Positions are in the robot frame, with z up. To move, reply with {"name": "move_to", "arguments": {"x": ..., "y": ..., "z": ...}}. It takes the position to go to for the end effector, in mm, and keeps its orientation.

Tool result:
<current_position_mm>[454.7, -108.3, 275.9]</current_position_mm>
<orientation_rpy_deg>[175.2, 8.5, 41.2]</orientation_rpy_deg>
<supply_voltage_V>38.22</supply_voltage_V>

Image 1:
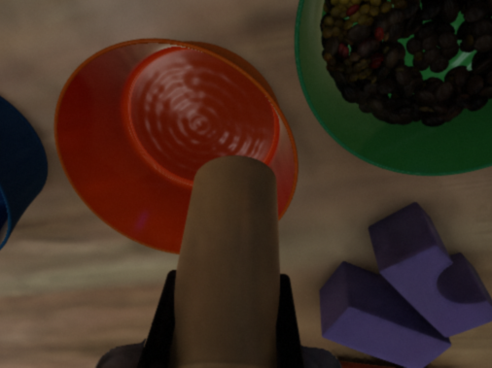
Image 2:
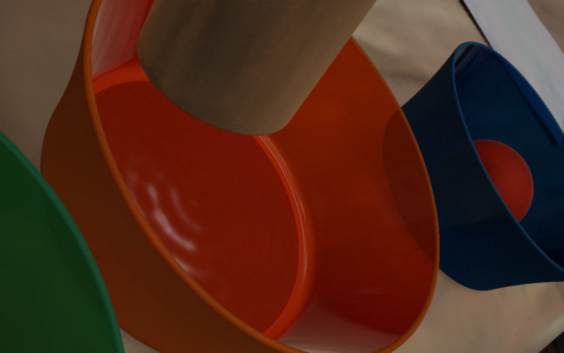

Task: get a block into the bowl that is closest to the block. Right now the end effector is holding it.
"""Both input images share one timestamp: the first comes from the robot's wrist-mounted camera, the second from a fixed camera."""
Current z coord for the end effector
275.9 mm
